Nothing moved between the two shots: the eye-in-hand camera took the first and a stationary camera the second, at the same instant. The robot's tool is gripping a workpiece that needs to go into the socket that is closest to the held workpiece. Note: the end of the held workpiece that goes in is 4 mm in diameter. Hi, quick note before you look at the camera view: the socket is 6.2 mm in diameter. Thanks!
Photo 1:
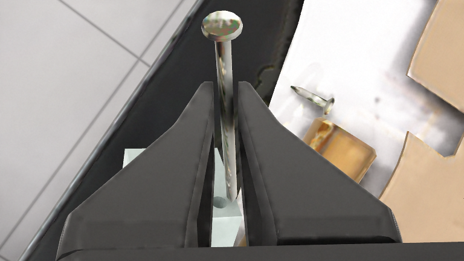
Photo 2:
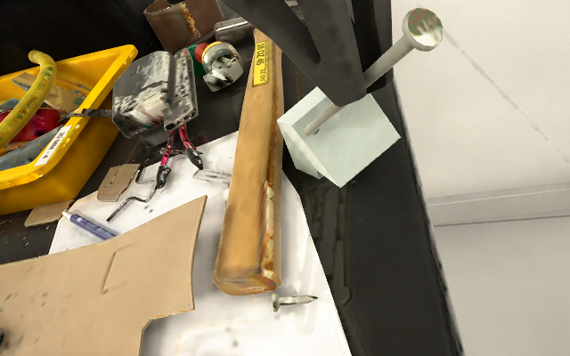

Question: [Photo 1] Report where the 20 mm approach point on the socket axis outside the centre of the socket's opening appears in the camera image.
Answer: (230, 162)
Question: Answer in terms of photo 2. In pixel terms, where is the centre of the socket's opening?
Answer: (313, 128)
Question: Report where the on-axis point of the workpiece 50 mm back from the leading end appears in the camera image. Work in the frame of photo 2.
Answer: (351, 92)
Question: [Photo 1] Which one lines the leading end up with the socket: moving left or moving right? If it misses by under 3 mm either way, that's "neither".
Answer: left
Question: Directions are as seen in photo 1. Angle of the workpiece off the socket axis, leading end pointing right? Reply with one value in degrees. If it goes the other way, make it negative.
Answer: 10
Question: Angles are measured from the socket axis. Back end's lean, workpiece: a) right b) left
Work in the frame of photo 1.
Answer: b
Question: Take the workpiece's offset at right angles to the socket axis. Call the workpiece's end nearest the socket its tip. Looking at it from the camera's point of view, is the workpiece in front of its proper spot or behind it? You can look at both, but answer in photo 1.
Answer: behind
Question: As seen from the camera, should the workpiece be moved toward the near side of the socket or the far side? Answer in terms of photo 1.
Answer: near
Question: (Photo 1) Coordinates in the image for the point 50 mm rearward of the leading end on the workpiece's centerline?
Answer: (227, 119)
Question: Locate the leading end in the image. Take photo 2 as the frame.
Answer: (304, 134)
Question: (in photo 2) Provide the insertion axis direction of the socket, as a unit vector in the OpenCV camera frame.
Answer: [-0.16, -0.21, 0.96]
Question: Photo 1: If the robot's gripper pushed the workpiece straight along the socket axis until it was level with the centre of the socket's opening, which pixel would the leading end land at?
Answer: (231, 202)
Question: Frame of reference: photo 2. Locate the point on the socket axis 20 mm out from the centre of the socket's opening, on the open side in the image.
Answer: (324, 131)
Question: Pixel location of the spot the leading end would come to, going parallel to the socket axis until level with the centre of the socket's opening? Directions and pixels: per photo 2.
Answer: (304, 134)
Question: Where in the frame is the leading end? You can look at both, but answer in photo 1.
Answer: (232, 201)
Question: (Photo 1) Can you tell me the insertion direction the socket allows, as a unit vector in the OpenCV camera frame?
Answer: [-0.21, 0.78, 0.59]
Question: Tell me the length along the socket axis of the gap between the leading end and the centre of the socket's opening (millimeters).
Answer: 0.6 mm
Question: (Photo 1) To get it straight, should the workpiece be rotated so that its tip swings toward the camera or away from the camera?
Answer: Toward the camera
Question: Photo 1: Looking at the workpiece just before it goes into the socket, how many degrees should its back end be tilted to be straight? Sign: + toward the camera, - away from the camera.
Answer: -19°
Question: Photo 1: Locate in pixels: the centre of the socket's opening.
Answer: (219, 202)
